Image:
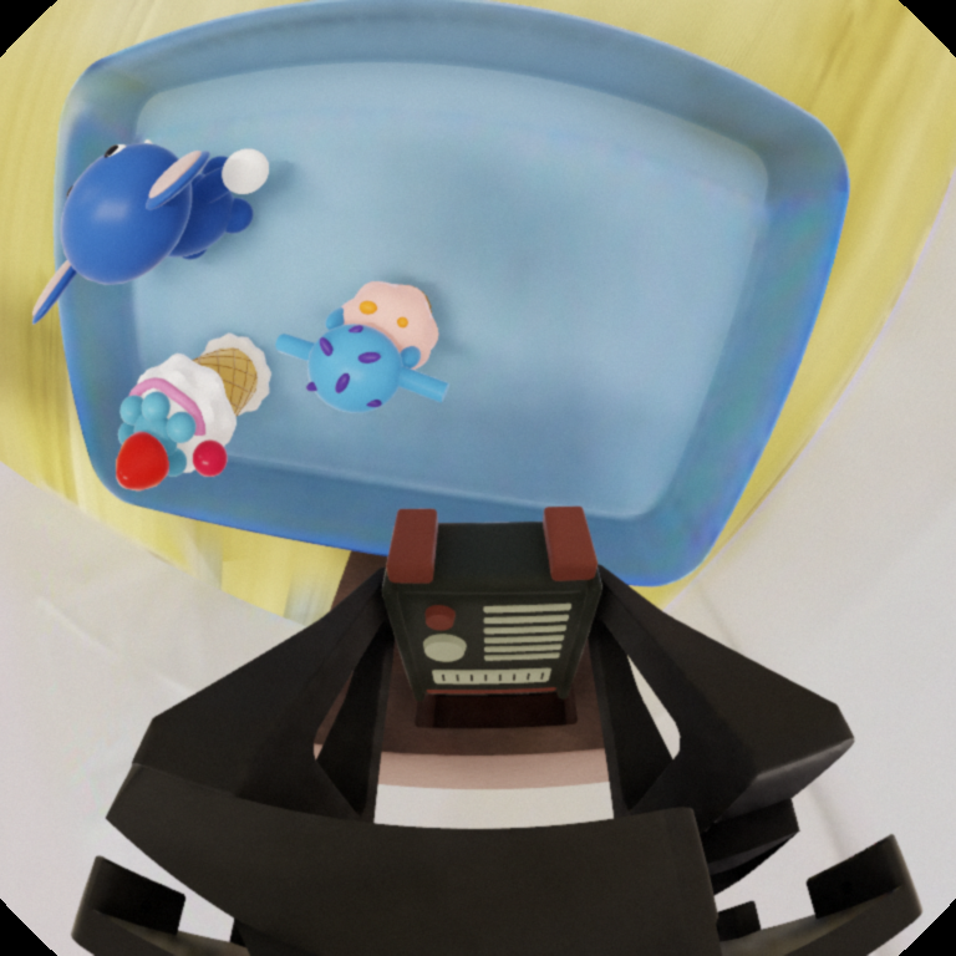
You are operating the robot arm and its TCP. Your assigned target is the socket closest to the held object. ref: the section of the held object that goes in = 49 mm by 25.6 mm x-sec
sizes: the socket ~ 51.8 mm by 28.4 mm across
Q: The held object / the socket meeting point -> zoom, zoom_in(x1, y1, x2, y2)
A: zoom_in(340, 420, 720, 800)
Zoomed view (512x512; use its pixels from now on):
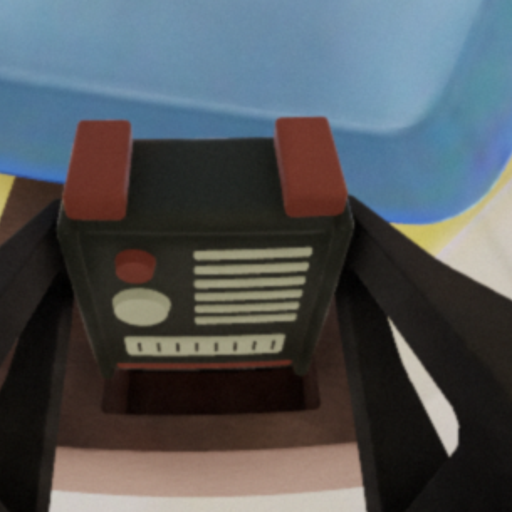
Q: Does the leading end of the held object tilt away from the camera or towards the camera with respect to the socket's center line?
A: away
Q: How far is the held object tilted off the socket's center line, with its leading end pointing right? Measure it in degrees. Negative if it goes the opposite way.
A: -3
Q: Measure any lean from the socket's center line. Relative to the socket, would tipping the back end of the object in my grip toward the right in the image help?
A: No
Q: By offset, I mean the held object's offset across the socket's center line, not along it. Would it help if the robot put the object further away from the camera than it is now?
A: No
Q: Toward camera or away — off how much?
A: 6 mm away from the camera.
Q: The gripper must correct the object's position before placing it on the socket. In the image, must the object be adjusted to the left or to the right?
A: To the right
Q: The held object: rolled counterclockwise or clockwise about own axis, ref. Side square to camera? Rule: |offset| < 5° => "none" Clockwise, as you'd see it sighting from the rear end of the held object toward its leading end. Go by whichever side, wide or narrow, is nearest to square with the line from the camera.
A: none
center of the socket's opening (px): (210, 364)
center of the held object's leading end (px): (203, 337)
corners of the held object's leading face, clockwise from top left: (110, 296), (294, 293), (305, 377), (102, 380)
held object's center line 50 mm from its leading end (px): (204, 208)
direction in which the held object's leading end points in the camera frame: [0.02, 0.80, 0.59]
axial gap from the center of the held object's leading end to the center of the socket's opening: 4 mm
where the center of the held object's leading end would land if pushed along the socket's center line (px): (204, 345)
